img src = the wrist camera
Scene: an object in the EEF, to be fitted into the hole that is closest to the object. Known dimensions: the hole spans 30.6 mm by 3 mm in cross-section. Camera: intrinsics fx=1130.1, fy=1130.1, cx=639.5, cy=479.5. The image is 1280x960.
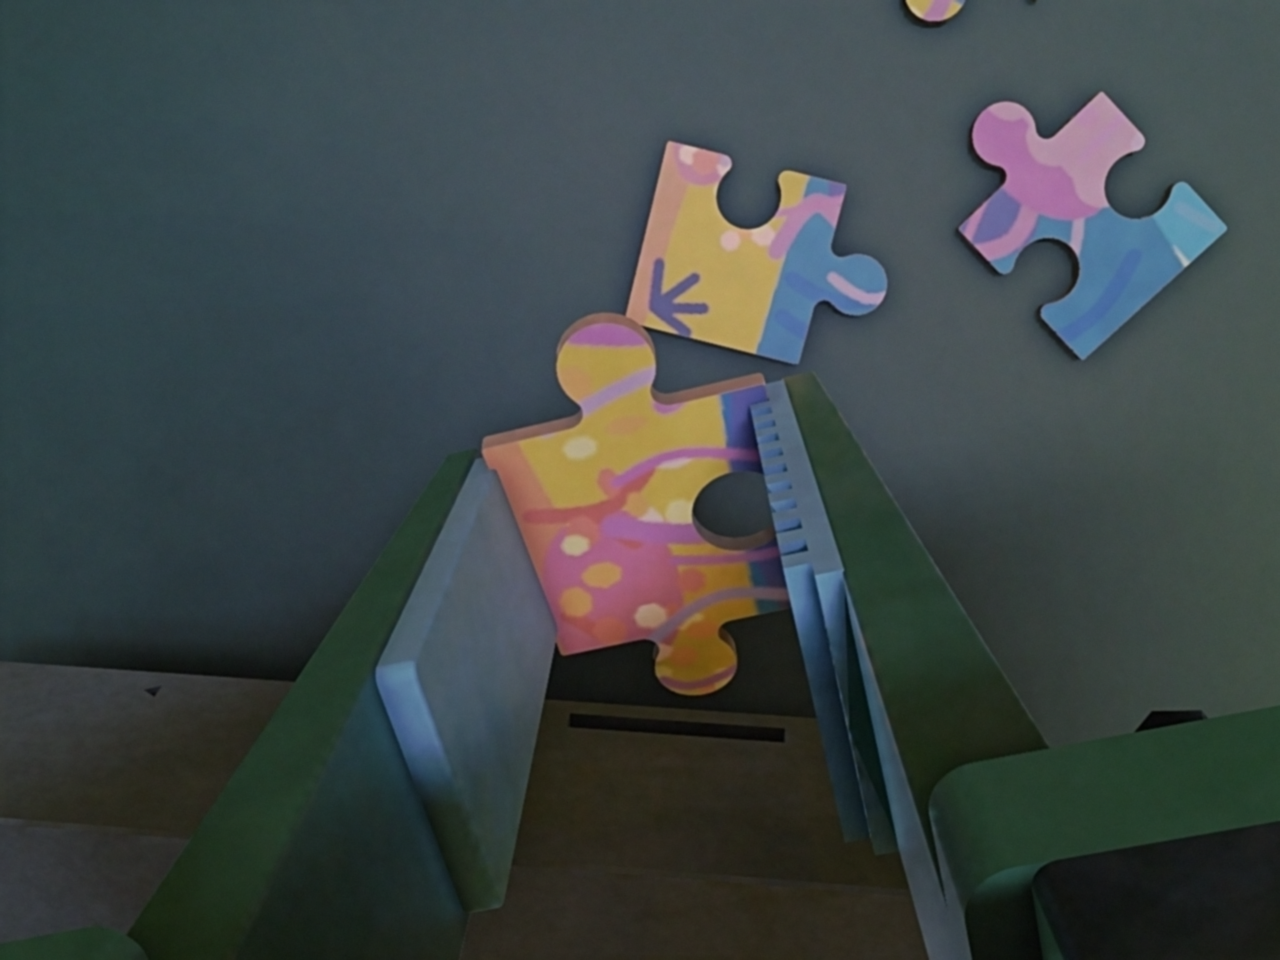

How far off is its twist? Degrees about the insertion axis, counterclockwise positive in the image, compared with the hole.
+6
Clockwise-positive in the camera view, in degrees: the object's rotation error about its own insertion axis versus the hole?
-6°
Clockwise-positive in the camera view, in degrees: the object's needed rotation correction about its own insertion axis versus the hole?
6°
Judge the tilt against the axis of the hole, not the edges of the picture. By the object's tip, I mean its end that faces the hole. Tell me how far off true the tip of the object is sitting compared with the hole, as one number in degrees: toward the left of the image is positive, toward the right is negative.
-15°
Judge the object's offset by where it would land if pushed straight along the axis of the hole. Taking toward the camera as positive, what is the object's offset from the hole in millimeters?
14 mm
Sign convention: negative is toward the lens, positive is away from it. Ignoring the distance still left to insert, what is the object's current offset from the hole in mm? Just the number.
-14
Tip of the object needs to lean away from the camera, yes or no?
No
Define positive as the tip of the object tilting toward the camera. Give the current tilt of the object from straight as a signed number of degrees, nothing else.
-8
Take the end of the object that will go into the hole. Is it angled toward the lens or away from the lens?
Away from the lens
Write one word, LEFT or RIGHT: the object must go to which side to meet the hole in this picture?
LEFT
